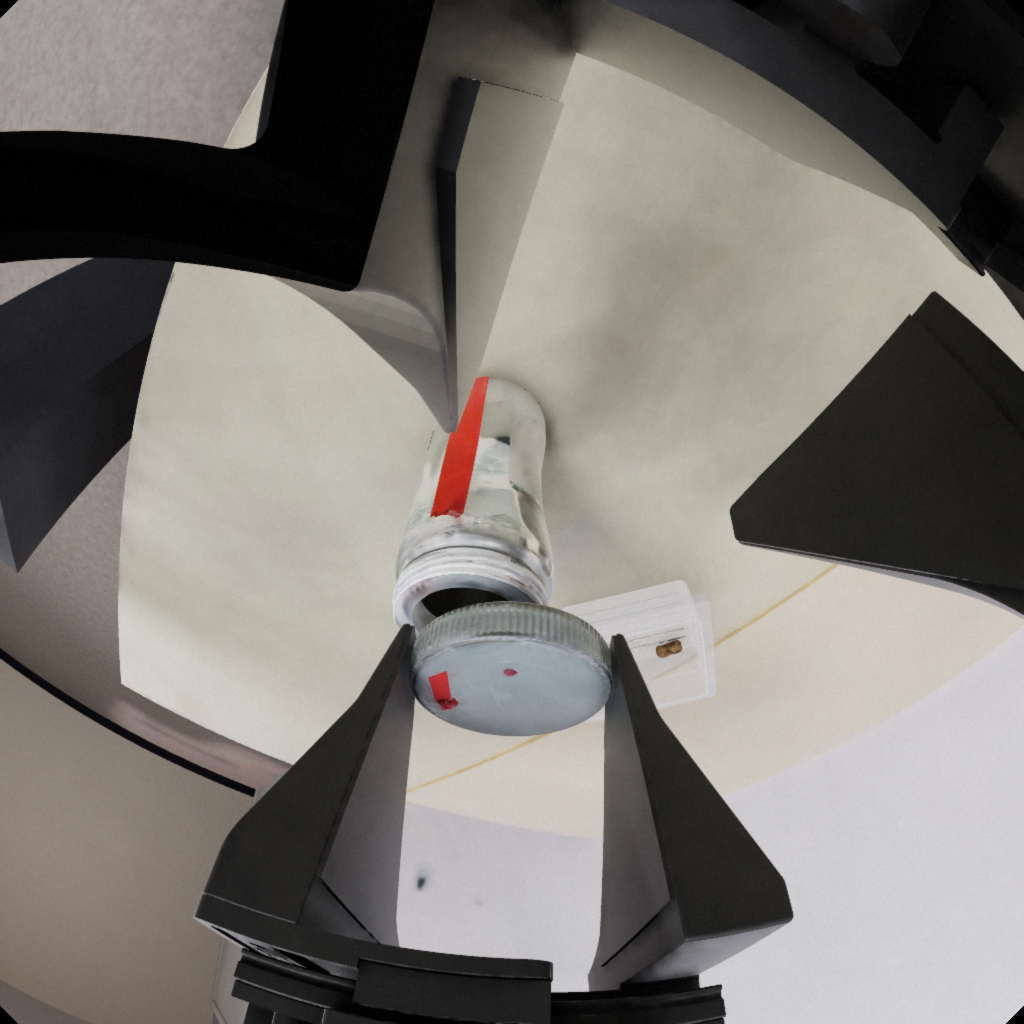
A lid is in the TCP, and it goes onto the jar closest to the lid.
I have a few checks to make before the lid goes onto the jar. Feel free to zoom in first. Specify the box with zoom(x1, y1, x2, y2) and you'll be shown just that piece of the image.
zoom(300, 410, 710, 820)
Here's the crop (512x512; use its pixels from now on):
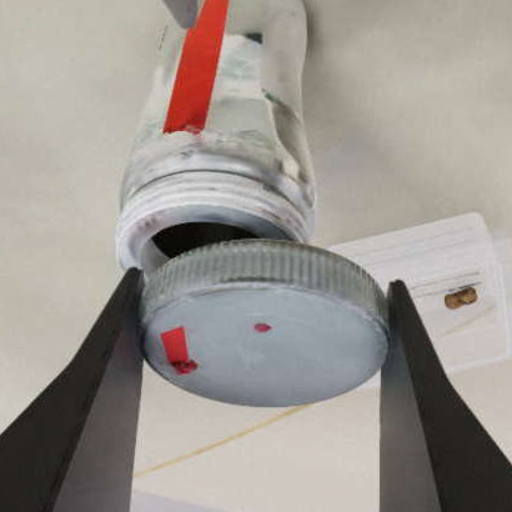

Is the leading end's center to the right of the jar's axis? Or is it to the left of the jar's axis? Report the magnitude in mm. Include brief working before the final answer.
Leading end at (264, 315), jar at (210, 267)
Gap along the axis ≈ 14.2 mm
Pushed straight on, it lands at (265, 263)
Its miss has a component of 55.3 px right
Scale that way ≈ 4.35 px/mm
Offset = 55.3 / 4.35 = 12.7 mm
Answer: 12.7 mm right

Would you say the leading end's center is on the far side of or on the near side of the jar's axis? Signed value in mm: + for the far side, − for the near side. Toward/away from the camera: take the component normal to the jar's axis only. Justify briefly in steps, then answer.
Leading end at (264, 315), jar at (210, 267)
Gap along the axis ≈ 14.2 mm
Pushed straight on, it lands at (265, 263)
Its miss has a component of 8.7 px to the near side
Scale that way ≈ 2.56 px/mm
Offset = 8.7 / 2.56 = 3.4 mm
Answer: -3.4

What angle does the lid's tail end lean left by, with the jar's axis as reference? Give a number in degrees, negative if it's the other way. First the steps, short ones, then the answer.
Leading end at (264, 315)
10 mm back along its center line: (262, 355)
If it were straight, that would be at (262, 356)
The difference has a component of 0.3 px left
At about 4.91 px/mm, that's 0.3 / 4.91 = 0.1 mm
Its tail end leans asin(0.1 / 10) = 1° that way, so its leading end points right
Answer: 1
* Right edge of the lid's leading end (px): (384, 321)
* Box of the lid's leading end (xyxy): [142, 236, 386, 372]
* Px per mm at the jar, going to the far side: 2.5
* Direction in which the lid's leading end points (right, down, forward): [0.03, -0.63, 0.77]
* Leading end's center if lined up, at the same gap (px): (204, 319)
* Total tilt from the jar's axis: 1 degree
